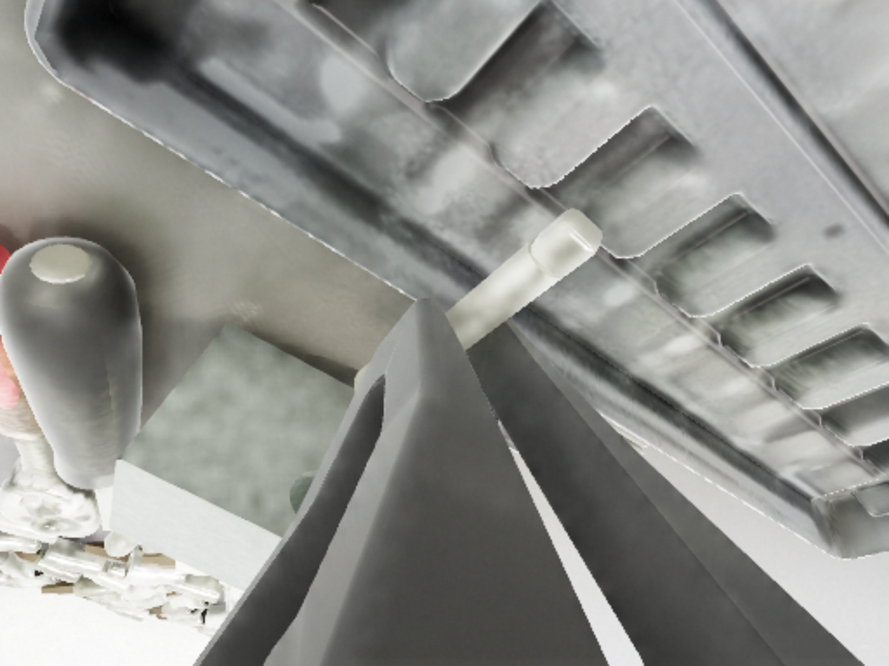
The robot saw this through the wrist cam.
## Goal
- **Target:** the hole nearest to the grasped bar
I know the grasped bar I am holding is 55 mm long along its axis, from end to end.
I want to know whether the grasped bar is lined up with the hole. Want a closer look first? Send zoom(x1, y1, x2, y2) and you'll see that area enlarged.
zoom(170, 170, 610, 610)
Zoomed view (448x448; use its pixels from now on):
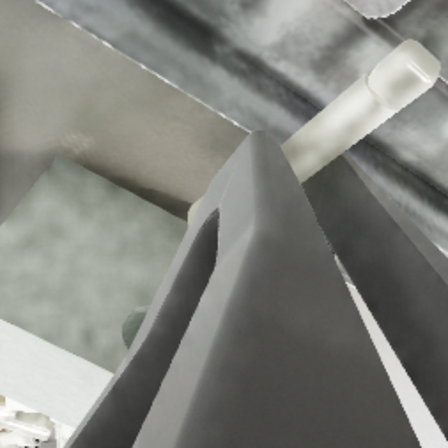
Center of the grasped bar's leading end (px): (211,228)
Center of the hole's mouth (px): (157,334)
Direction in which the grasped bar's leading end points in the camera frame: [-0.54, 0.46, 0.70]
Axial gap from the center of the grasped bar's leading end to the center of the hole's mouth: 31.0 mm
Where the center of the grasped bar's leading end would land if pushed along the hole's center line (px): (162,297)
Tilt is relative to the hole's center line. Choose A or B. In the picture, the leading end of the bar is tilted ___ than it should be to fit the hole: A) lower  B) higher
B
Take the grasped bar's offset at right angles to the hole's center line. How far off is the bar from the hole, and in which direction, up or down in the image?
8.8 mm up
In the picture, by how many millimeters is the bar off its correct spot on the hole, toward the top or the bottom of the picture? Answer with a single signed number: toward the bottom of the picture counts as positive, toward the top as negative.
-8.8 mm
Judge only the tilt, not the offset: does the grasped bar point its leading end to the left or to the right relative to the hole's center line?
Left
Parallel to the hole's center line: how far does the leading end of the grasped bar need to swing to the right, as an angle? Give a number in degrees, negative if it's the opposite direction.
8
